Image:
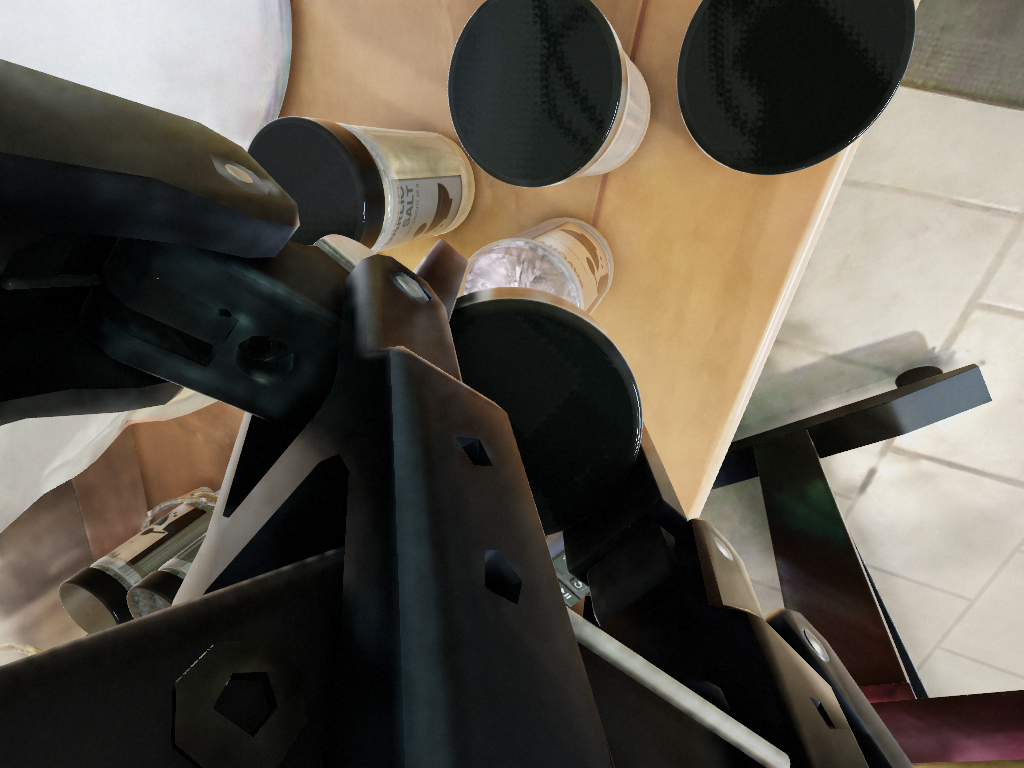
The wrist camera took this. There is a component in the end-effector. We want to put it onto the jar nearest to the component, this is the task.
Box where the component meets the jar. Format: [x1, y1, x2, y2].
[210, 90, 750, 630]
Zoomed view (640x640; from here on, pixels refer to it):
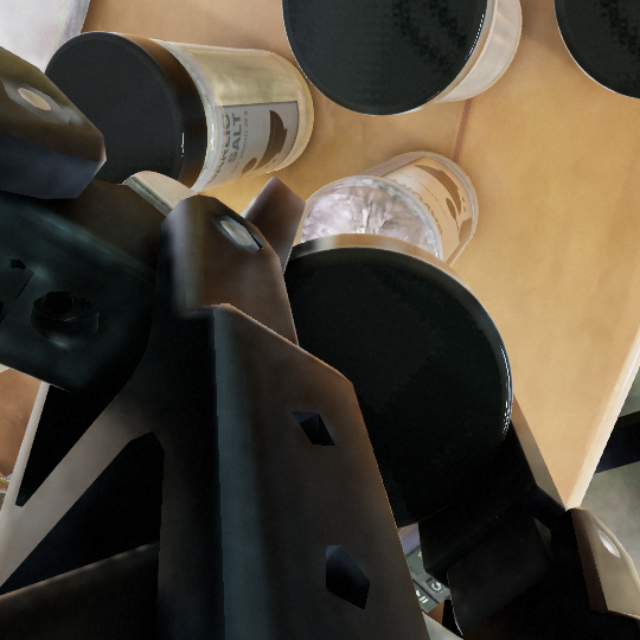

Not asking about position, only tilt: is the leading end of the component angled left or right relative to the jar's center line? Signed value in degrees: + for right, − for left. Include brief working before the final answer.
Leading end at (355,373)
10 mm back along its center line: (356,400)
If it were straight, that would be at (333,402)
The difference has a component of 21.3 px right
At about 6.55 px/mm, that's 21.3 / 6.55 = 3.3 mm
Its tail end leans asin(3.3 / 10) = 19° that way, so its leading end points left
Answer: -19

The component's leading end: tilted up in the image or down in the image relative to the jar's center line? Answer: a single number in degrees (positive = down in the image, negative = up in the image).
+3
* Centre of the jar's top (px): (359,260)
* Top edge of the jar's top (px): (359,178)
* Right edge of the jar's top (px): (438,267)
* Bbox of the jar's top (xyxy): [287, 179, 437, 333]
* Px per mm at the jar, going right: 3.5
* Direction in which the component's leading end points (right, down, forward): [-0.01, -0.35, 0.94]
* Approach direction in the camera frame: [0.32, -0.38, 0.87]
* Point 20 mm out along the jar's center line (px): (333,281)
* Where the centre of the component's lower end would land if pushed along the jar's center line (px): (443,260)
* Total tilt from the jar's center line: 19 degrees
